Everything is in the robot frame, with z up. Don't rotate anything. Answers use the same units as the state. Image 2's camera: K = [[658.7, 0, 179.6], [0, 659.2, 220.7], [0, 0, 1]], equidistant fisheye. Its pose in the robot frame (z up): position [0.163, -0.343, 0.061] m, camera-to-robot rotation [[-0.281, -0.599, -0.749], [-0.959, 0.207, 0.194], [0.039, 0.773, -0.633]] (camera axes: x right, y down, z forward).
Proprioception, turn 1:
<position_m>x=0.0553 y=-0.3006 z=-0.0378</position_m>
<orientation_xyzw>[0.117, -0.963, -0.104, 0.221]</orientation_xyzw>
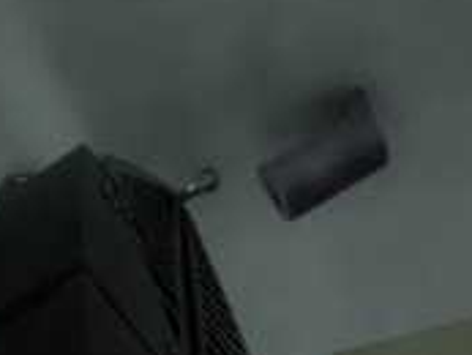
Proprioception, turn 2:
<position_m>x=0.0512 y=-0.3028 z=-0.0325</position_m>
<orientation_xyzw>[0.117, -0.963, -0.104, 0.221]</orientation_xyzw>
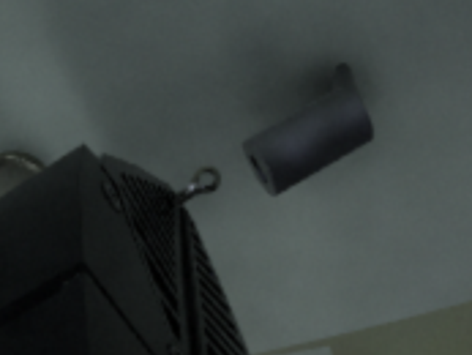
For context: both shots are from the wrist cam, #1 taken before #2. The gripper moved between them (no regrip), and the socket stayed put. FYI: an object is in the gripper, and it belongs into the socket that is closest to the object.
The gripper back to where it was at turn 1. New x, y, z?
x=0.0553 y=-0.3006 z=-0.0378
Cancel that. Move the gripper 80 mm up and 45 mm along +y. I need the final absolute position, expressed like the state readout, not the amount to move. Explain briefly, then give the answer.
Now at x=0.0512 y=-0.3028 z=-0.0325
Move by x=0.0000 y=0.0450 z=0.0800
x: 0.0512 + 0.0000 = 0.0512
y: -0.3028 + 0.0450 = -0.2578
z: -0.0325 + 0.0800 = 0.0475
Answer: x=0.0512 y=-0.2578 z=0.0475
